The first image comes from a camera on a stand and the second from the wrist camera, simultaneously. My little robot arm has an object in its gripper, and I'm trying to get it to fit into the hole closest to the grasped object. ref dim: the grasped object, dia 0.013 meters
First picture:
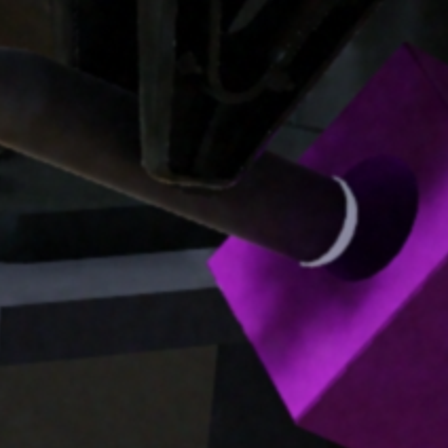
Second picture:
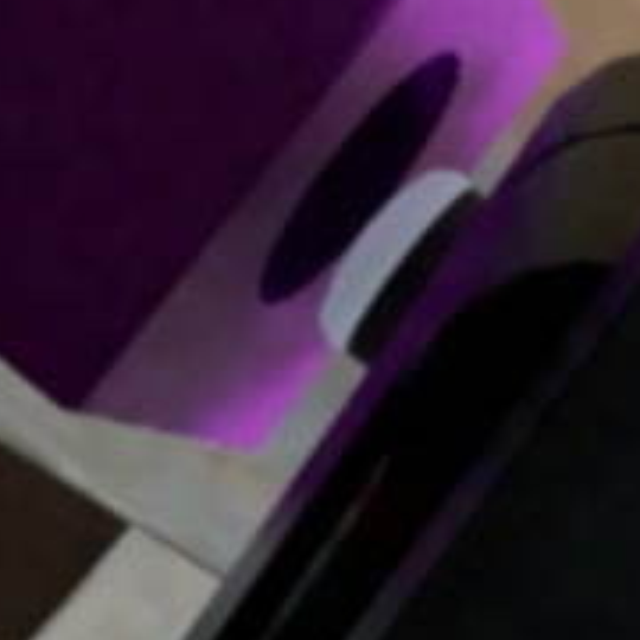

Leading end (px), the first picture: (333, 226)
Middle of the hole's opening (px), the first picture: (367, 218)
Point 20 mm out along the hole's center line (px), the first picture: (269, 167)
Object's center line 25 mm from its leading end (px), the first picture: (201, 173)
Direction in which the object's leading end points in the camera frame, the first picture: [0.70, 0.28, 0.66]
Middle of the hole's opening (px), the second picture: (362, 178)
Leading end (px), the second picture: (366, 235)
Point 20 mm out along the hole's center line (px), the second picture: (624, 379)
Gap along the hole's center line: 1.3 mm
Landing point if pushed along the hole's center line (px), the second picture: (349, 222)
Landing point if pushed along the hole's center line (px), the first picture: (339, 230)
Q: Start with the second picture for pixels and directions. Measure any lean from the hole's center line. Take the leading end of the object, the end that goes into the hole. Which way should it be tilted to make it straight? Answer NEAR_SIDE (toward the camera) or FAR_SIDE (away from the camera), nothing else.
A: FAR_SIDE
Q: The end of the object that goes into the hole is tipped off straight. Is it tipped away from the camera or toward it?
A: toward
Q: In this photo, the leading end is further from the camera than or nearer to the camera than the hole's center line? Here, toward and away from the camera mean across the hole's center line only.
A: Further
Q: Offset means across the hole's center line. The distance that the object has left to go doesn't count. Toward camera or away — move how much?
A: 4.6 mm toward the camera.
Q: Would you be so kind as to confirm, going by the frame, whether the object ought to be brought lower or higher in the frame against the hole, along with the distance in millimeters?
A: Higher, 2.6 mm
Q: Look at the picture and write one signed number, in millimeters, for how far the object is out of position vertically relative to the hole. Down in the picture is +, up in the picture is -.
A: +2.6 mm
